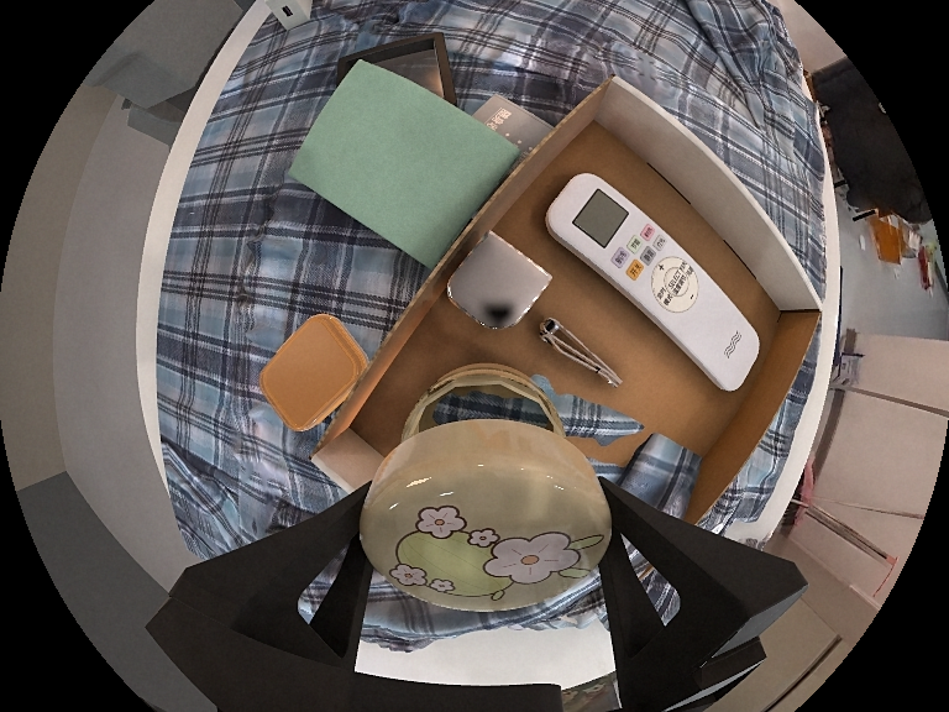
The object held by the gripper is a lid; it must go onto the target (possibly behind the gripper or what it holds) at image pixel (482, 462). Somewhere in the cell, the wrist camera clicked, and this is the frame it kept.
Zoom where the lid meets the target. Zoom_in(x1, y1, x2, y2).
zoom_in(250, 260, 670, 680)
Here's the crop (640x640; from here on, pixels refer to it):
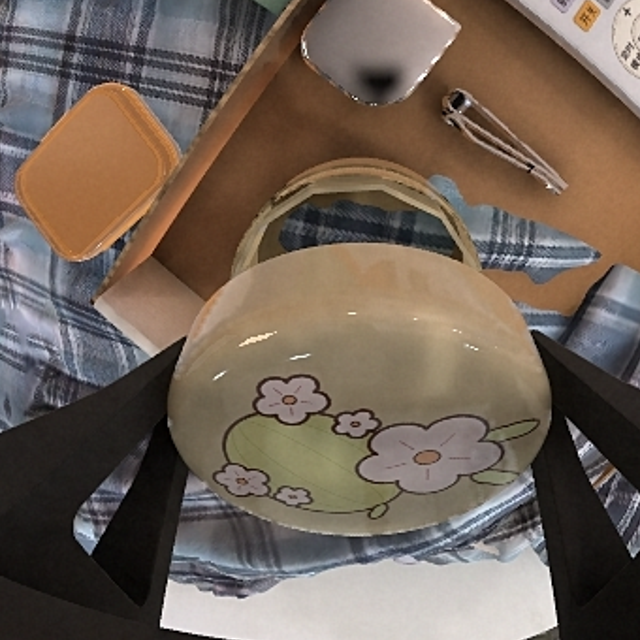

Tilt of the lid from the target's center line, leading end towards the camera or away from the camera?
towards

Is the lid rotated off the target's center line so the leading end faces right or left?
left

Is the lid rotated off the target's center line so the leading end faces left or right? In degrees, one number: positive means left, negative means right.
2

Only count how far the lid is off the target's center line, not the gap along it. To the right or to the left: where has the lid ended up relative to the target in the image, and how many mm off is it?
To the right, 2.0 mm

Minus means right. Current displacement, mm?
-2.0 mm

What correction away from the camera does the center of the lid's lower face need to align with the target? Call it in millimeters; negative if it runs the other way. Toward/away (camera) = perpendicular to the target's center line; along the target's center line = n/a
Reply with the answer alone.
-5.2
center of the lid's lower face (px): [359, 390]
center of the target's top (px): [355, 308]
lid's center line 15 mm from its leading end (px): [359, 445]
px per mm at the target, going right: 3.7
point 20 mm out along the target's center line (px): [352, 342]
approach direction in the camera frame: [0.05, -0.10, 0.99]
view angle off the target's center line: 24 deg
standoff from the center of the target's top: 32.2 mm
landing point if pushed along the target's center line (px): [362, 326]
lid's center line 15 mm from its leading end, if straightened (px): [357, 432]
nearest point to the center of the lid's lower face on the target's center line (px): [350, 369]
